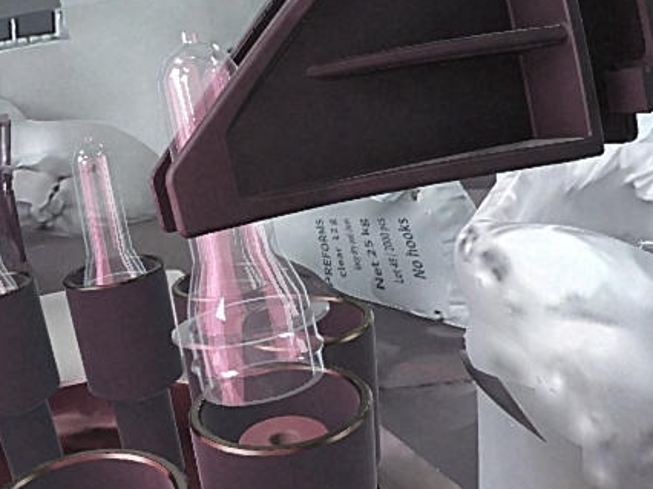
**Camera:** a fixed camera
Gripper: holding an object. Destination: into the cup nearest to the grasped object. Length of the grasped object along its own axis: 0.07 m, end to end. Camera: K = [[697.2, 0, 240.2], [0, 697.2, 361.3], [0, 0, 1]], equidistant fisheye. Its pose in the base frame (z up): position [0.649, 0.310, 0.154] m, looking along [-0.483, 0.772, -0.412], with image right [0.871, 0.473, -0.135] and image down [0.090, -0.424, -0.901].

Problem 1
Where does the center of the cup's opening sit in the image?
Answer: [279, 401]

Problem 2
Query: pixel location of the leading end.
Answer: [262, 380]

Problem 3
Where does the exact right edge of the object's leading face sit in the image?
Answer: [323, 368]

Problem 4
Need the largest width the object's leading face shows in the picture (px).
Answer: 124 px

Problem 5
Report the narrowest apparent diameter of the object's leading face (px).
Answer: 41 px

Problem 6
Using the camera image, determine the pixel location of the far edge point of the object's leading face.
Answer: [261, 361]

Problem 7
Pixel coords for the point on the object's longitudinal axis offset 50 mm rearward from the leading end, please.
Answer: [210, 134]

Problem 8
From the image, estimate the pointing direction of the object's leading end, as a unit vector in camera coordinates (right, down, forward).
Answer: [0.20, 0.93, 0.30]

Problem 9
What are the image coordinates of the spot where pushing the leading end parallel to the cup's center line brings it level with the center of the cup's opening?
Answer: [266, 408]

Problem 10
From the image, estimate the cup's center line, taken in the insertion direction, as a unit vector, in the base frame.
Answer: [0.00, 0.00, -1.00]

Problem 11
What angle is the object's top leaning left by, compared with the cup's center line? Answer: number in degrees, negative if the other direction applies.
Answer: 4

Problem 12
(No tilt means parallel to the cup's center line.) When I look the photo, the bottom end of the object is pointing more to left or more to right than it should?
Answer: right

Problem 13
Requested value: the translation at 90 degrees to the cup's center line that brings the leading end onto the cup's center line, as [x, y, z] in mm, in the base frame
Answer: [1.4, 3.3, 0.0]

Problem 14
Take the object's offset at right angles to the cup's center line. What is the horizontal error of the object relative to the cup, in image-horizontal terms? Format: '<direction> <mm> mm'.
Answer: left 3 mm

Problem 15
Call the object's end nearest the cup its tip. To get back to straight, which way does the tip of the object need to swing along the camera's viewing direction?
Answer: Away from the camera

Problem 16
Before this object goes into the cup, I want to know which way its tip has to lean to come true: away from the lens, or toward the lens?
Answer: Away from the lens

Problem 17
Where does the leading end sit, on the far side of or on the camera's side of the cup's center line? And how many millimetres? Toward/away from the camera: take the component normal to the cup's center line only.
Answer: Camera's side, 2 mm

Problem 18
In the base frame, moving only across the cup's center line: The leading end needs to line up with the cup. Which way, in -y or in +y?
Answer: +y

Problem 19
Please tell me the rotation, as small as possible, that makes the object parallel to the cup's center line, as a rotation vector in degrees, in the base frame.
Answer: [4, 7, 0]

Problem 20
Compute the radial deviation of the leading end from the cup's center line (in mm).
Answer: 4 mm
